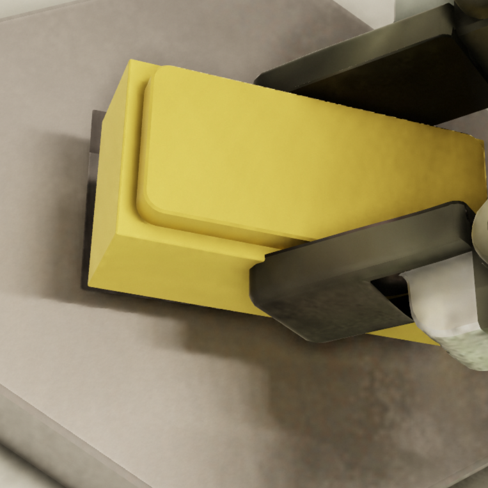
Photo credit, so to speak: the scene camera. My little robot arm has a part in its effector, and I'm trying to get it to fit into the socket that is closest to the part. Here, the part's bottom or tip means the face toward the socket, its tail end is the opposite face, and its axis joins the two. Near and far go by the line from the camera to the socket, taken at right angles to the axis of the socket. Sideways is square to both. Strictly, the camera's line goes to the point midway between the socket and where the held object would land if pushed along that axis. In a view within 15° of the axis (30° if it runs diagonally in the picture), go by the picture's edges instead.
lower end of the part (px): x=274, y=235
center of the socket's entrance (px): x=271, y=226
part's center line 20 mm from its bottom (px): x=317, y=180
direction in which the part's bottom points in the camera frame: [-0.35, 0.39, 0.86]
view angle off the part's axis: 34 deg
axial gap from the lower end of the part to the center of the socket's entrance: 7.0 mm
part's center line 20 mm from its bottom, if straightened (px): x=315, y=179
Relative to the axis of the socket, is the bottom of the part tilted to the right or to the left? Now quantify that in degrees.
left, 1 deg
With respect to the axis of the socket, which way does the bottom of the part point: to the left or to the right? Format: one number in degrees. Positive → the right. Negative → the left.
-1
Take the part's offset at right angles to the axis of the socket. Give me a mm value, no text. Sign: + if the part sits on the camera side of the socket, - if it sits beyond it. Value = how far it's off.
6.0
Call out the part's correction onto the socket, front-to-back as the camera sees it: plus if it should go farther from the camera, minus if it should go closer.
+6.0 mm
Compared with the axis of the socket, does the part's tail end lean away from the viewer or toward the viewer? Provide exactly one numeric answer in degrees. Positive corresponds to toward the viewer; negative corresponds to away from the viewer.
0
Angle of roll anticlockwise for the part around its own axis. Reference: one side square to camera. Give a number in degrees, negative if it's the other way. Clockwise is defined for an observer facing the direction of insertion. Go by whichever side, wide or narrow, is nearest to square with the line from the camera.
32
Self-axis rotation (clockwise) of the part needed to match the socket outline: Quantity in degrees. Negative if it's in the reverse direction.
-1
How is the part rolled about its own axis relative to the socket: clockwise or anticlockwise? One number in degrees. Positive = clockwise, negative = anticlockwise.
1
